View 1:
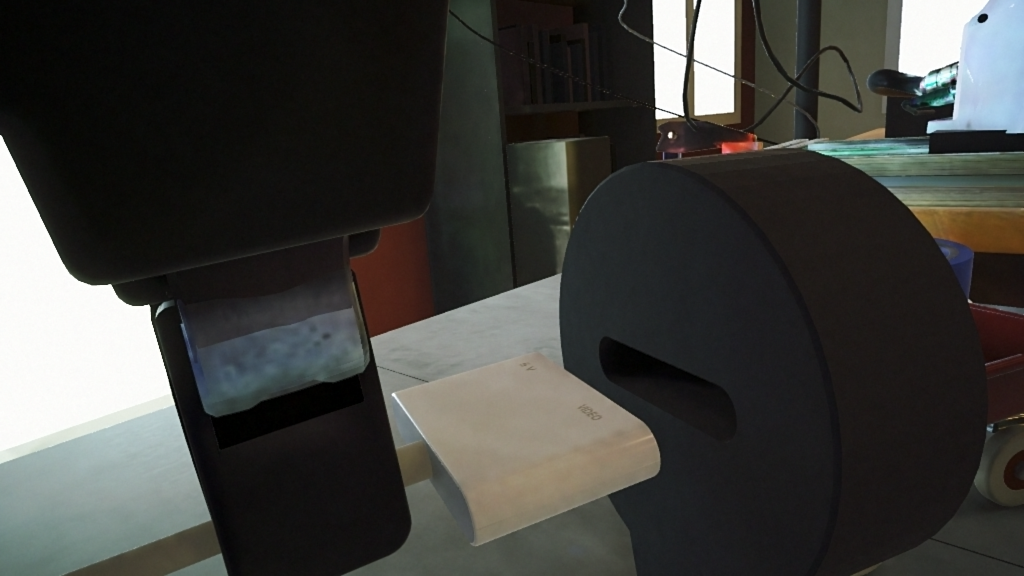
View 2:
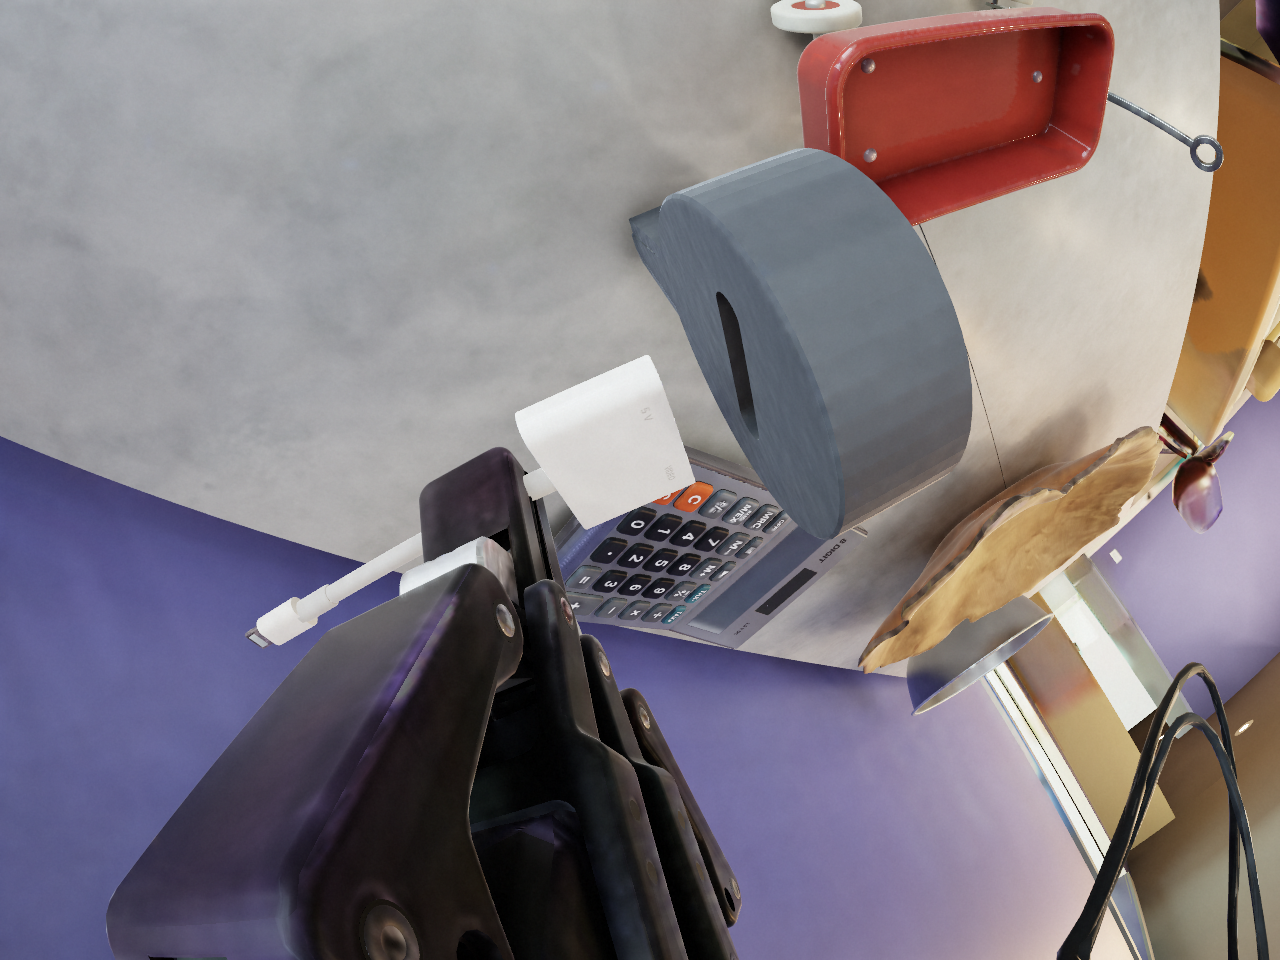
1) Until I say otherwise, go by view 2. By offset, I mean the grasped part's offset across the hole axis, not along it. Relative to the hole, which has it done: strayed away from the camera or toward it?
away

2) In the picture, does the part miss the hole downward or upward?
It misses downward in the picture.

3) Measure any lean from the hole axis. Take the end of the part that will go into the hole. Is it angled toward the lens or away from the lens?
Toward the lens

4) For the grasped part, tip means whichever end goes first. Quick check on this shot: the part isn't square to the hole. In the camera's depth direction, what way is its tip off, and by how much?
Toward the camera, 3°

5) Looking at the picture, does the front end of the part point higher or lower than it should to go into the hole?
lower

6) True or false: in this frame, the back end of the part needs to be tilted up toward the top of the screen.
False

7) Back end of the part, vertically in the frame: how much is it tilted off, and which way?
2°, up
